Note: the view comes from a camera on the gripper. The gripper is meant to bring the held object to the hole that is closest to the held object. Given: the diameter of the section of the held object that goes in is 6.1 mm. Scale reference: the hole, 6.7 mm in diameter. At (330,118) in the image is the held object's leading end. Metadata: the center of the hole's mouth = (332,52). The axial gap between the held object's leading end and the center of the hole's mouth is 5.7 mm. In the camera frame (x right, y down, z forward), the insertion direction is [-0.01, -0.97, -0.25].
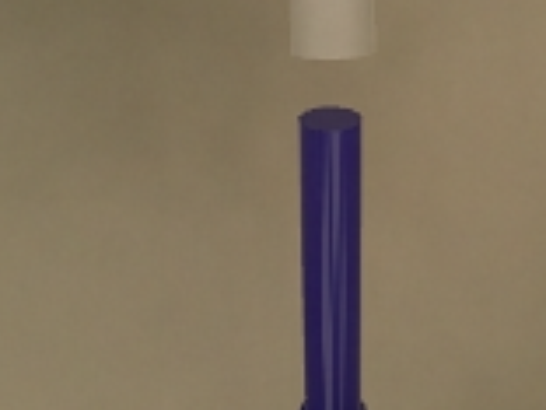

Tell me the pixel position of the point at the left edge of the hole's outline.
(297,52)
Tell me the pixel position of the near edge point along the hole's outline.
(333,58)
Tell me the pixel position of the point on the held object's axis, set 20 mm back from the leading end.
(331,295)
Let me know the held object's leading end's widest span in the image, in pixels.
64
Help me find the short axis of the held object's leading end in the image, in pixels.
25
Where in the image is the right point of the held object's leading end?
(362,118)
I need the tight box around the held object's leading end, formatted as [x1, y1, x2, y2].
[298, 106, 361, 131]
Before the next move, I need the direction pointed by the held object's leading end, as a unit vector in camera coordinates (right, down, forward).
[0.00, -0.92, -0.40]
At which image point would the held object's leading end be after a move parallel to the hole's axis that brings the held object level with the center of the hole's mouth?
(329,59)
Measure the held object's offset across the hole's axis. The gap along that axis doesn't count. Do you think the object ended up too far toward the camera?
Yes
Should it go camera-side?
No.
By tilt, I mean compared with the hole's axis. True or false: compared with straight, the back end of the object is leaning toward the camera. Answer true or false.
false
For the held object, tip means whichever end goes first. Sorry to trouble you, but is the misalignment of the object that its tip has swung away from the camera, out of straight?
No
